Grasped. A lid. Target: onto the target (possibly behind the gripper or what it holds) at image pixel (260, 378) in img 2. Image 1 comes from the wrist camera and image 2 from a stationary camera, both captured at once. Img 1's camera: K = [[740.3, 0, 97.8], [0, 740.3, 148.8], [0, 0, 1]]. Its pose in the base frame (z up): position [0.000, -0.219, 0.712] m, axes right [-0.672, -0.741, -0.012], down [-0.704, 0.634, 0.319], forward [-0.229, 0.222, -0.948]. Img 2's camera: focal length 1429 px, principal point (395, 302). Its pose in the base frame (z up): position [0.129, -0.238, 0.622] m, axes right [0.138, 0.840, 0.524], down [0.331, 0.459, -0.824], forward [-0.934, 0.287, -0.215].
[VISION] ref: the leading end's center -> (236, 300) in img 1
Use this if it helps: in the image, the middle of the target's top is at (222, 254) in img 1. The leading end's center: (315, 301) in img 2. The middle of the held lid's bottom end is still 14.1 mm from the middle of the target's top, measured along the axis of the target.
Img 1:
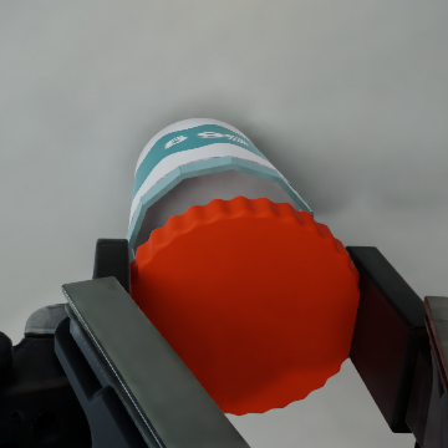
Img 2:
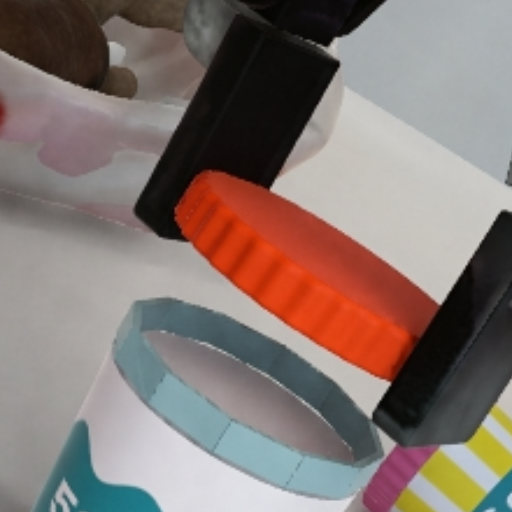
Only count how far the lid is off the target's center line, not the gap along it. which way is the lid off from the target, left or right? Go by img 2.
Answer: right

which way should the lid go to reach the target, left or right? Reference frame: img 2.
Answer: left

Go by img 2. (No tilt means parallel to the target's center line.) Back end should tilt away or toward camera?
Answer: toward

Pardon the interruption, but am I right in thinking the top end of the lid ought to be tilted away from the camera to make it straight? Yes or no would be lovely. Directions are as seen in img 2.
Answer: No

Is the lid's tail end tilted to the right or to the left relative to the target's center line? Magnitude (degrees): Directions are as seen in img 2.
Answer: Right, 2°

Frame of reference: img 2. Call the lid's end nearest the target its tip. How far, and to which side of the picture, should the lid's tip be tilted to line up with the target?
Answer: 2° to the right

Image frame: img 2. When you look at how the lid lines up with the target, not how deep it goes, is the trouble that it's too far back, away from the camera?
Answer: Yes
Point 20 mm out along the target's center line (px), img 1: (236, 297)
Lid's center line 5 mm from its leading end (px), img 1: (240, 313)
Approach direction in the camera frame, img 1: [0.01, -0.32, 0.95]
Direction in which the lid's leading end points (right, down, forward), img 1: [0.02, -0.37, 0.93]
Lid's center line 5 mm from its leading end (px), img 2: (332, 275)
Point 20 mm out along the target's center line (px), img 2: (326, 272)
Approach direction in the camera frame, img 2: [-0.52, 0.82, 0.21]
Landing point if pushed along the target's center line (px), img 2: (269, 374)
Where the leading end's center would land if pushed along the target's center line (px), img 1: (226, 270)

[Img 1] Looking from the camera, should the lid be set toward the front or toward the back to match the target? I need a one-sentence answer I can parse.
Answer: It should be set toward the front.
